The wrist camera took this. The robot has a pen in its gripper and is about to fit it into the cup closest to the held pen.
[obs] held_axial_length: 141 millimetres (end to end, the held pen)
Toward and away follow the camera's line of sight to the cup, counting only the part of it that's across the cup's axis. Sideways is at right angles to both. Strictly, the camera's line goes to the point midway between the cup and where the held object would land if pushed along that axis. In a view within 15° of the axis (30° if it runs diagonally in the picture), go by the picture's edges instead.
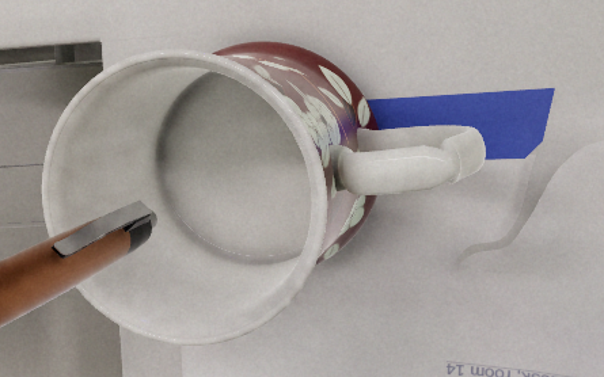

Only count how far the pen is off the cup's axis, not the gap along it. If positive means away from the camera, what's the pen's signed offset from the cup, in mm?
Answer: -5.4 mm

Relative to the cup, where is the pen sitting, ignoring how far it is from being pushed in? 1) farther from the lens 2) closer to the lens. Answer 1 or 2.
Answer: 2

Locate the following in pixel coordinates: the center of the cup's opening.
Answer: (172, 201)

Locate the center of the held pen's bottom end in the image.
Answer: (147, 218)

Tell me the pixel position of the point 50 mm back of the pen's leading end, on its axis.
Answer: (57, 264)

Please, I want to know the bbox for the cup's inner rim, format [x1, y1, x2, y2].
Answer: [50, 58, 316, 334]

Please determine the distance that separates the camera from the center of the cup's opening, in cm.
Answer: 26.6 cm

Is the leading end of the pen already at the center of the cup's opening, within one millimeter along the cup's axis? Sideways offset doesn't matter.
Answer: No

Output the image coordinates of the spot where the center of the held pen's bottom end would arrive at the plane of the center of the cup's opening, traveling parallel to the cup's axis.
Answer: (188, 197)

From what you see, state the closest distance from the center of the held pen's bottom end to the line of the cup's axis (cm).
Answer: 0.56 cm
